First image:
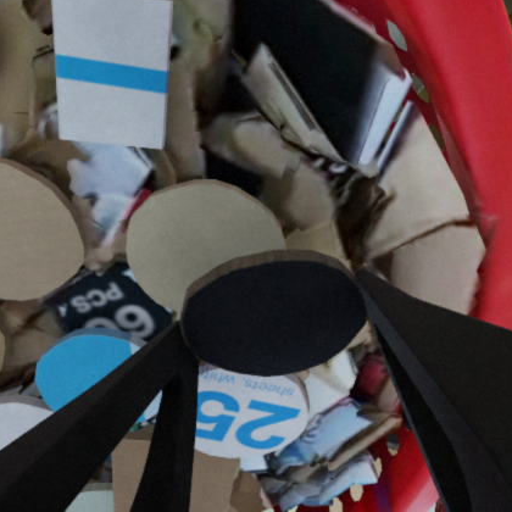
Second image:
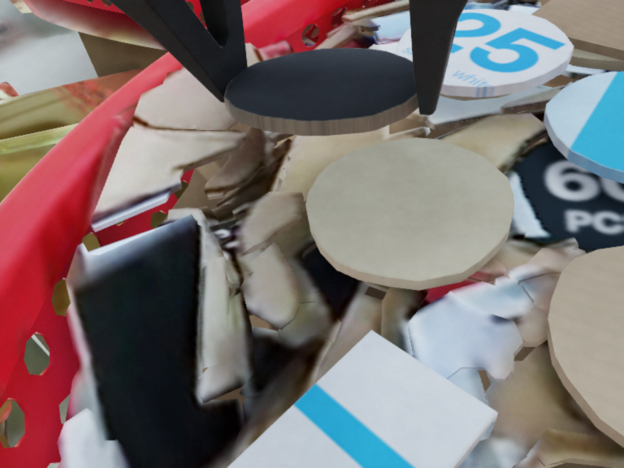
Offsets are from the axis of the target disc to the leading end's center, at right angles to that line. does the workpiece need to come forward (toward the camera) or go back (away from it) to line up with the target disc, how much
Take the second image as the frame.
forward, 12.9 mm
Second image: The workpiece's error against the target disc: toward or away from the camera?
Away
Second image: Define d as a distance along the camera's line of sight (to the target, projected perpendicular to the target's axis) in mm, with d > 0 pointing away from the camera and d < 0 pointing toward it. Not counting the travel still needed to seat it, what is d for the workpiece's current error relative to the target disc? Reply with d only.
12.9
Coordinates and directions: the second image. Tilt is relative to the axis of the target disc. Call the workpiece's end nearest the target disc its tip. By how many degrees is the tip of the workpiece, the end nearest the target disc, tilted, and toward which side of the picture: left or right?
2° to the left
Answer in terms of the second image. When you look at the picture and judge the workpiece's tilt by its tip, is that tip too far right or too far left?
The tip is too far left.
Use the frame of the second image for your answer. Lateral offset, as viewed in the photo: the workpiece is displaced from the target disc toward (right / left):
Left
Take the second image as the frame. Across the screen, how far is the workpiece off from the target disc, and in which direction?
20.8 mm to the left
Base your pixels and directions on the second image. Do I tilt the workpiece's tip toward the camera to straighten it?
No.
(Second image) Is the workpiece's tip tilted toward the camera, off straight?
Yes.
